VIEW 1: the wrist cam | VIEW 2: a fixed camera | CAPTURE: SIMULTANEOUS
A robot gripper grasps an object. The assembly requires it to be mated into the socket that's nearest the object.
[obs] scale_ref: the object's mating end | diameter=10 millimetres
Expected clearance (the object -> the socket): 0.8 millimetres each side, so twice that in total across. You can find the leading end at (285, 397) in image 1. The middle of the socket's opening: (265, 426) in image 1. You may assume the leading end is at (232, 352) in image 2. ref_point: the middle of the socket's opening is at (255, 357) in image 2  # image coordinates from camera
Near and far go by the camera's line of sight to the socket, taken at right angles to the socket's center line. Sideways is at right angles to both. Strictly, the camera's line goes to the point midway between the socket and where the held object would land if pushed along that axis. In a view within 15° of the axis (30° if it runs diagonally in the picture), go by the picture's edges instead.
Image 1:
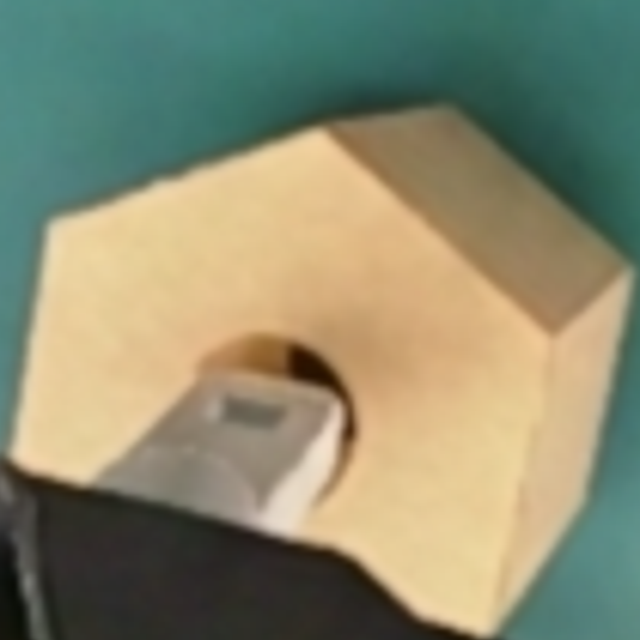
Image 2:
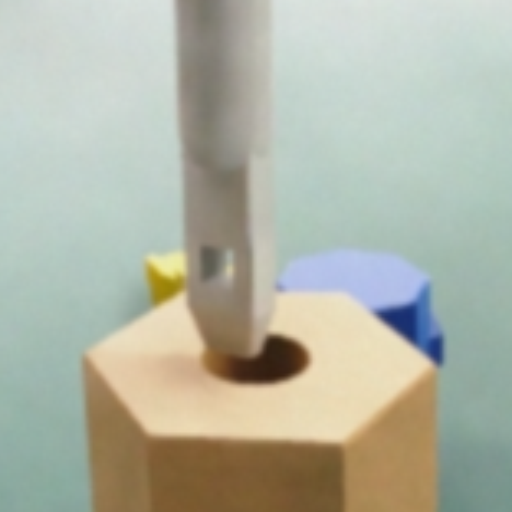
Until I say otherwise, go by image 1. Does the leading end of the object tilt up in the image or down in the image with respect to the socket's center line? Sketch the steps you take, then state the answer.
Leading end at (285, 397)
10 mm back along its center line: (240, 453)
If it were straight, that would be at (231, 428)
The difference has a component of 25.9 px down in the image
At about 18.03 px/mm, that's 25.9 / 18.03 = 1.4 mm
Its rear end leans asin(1.4 / 10) = 8° that way, so its leading end points up in the image
Answer: up

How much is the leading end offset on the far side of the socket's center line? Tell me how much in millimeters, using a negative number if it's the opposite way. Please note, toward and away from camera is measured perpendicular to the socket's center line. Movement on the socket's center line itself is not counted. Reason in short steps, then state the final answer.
Image 1: leading end at (285, 397), socket at (265, 426)
Image 2: leading end at (232, 352), socket at (255, 357)
Let g be the gap along the axis, d the offset away from image 1's camera, and s the offset downward in image 1
s ≈ -0.9 mm
In image 1 it looks -1.9 mm out along the axis: 0.36 g + 0.93 d + 0.01 s = -1.9
In image 2 it looks 0.6 mm out along the axis: 0.88 g + 0.07 d + 0.47 s = 0.6
Solving: g = 1.4 mm, d = -2.6 mm
Answer: -2.6

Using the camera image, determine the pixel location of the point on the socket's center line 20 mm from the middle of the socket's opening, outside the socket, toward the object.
(145, 498)

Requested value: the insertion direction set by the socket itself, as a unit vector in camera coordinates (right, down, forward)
[0.42, -0.05, 0.91]

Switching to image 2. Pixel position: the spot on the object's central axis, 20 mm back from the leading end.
(227, 165)

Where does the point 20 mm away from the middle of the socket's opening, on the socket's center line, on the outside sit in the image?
(249, 181)

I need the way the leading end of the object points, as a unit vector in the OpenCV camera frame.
[0.04, 0.99, 0.14]

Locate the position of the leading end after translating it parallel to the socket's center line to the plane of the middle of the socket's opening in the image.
(232, 363)

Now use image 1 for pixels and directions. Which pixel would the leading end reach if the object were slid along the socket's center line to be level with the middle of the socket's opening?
(292, 393)
